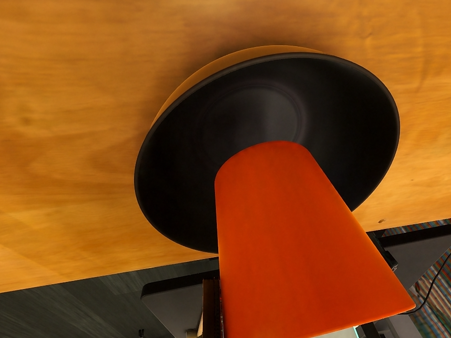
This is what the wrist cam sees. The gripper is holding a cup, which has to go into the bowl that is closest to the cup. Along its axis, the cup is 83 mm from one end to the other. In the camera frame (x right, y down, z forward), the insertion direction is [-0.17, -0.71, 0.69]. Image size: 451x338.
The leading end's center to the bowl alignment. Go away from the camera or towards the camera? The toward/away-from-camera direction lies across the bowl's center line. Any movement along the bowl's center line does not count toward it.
Away
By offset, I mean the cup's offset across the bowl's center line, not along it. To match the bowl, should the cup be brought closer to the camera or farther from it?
Farther
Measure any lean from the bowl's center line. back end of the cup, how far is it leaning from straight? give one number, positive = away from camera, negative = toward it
+13°
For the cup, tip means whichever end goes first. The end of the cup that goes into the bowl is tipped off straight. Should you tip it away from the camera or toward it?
away
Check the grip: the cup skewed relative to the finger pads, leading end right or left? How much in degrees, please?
8° left
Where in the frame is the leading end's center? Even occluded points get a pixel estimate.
[261, 170]
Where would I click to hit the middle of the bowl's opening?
[270, 188]
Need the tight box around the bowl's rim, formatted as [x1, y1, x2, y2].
[137, 59, 397, 253]
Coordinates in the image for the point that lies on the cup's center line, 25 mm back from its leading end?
[274, 208]
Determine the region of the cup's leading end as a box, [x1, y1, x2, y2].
[215, 138, 306, 194]
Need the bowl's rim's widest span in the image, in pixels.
269
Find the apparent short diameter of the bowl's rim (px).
181
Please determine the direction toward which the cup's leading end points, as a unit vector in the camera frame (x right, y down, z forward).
[-0.22, -0.83, 0.51]
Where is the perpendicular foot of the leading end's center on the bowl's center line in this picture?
[273, 195]
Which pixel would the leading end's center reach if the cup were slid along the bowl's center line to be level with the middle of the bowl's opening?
[258, 163]
